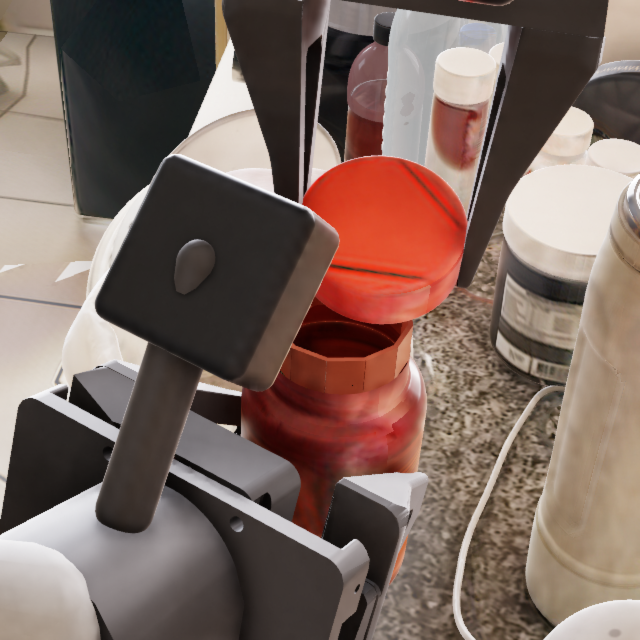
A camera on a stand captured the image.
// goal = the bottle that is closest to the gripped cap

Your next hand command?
Tilt the gripped cap's rear end 18° away from the camera, pivoting on its lower end. Shift the gripped cap 10 mm left and 11 mm towards the camera. Then slide it straight on.

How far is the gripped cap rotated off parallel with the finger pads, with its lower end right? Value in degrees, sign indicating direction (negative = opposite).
0

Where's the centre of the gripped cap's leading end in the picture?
(379,254)

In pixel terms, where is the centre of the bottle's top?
(340,312)

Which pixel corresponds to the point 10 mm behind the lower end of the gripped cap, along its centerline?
(381,234)

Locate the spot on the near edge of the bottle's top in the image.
(336,361)

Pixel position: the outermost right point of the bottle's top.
(412,318)

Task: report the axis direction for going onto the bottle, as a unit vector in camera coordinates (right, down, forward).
[-0.04, 0.75, 0.66]

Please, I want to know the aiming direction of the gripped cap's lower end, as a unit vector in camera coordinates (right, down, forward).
[-0.02, 0.52, 0.86]

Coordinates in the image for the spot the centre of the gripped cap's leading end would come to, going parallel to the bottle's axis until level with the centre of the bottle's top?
(376,291)
